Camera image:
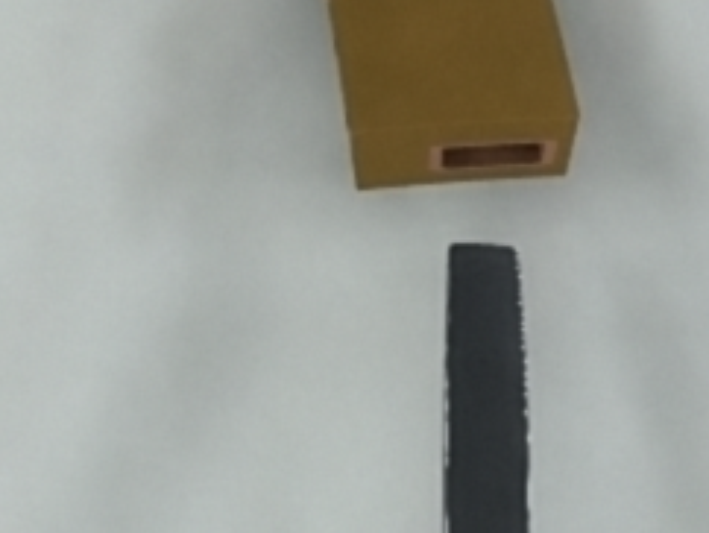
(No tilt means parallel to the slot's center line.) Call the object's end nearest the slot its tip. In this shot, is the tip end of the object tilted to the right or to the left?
It's tilted to the right.
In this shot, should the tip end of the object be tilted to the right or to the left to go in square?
It should be tilted to the left.
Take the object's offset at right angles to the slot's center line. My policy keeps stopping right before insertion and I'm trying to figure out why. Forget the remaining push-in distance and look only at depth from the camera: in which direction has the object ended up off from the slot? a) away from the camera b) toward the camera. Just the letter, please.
a
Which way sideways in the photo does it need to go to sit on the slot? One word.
right
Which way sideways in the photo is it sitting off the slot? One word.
left
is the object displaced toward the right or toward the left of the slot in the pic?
toward the left
